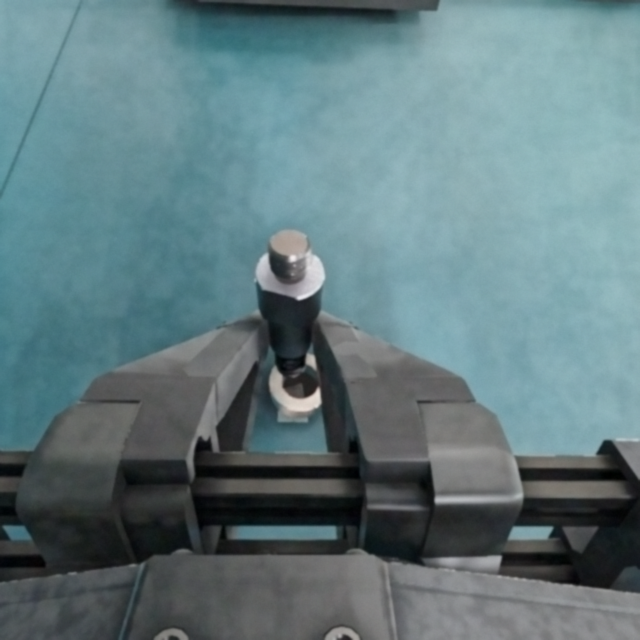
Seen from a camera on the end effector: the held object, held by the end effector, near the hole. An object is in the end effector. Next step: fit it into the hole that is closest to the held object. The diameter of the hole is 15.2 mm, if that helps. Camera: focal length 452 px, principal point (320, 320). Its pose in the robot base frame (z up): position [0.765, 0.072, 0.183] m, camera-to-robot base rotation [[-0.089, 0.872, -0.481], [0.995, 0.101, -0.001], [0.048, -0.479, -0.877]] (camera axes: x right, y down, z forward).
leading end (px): (291, 366)
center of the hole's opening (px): (300, 380)
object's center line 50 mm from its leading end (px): (290, 283)
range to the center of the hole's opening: 18.4 cm
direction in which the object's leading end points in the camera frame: [-0.05, 0.57, 0.82]
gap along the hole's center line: 10.4 mm
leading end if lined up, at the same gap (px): (300, 371)
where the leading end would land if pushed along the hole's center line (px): (291, 376)

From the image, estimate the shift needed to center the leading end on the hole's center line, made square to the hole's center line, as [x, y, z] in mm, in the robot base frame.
[1.6, 3.9, 0.0]

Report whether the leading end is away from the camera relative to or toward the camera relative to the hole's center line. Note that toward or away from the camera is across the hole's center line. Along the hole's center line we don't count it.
away

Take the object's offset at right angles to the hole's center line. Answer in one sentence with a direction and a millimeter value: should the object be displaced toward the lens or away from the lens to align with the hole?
It should be displaced 2.1 mm toward the lens.

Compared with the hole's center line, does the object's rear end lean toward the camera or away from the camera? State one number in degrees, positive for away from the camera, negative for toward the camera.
6

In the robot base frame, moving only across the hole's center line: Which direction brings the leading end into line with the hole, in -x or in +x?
+x

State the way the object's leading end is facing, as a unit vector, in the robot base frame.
[0.11, 0.01, -0.99]

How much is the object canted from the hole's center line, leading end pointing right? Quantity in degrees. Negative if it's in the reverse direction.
0

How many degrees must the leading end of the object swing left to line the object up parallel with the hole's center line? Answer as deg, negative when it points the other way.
0

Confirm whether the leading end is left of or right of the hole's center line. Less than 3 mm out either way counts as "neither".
left

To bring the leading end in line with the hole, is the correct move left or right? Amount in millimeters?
right, 3.7 mm
